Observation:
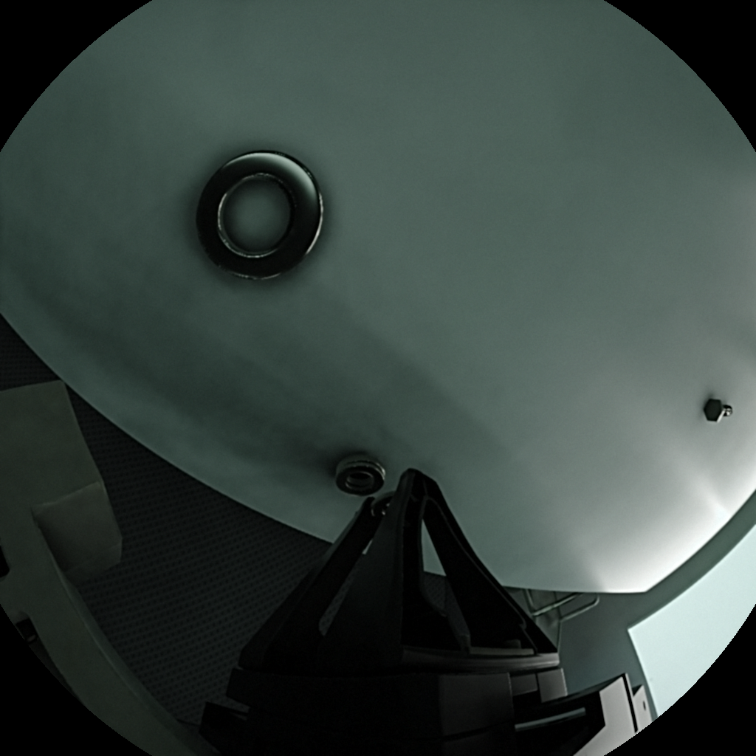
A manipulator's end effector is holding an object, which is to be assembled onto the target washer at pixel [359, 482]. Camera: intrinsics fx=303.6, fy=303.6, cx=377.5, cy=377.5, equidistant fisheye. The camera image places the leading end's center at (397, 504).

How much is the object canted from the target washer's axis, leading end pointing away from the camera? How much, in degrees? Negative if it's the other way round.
-4
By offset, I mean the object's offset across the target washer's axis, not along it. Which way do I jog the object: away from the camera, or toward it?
away
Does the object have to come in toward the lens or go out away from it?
out
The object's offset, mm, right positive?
13 mm
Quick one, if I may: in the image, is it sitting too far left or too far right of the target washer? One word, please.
right
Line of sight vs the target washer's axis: 50 degrees
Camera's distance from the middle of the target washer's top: 12.2 cm
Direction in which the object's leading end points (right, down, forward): [-0.09, -0.56, 0.82]
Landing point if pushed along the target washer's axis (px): (393, 478)
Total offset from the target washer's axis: 13 mm
